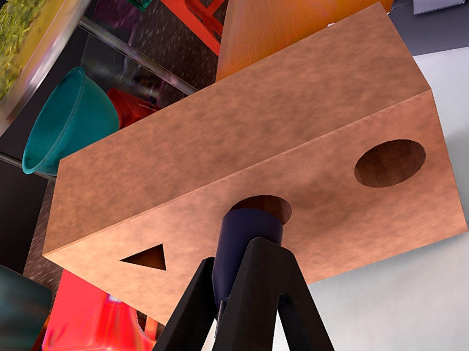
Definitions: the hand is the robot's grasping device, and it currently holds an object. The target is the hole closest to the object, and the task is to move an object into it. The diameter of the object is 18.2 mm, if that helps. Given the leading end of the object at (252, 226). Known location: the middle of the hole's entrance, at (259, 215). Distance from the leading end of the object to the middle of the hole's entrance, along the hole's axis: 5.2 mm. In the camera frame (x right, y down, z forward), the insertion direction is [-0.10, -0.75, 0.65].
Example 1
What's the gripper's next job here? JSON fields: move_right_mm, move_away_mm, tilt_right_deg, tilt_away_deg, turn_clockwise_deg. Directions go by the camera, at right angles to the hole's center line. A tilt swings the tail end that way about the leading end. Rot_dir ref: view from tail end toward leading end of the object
{"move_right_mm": 2.7, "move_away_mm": 2.5, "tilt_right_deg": 15, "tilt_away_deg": 0, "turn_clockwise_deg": 0}
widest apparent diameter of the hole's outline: 65 px
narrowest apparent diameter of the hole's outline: 38 px
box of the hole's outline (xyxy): [227, 195, 291, 234]
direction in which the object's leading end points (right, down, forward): [0.15, -0.77, 0.63]
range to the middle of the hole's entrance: 14.7 cm
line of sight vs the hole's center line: 54°
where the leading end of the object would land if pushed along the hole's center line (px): (250, 212)
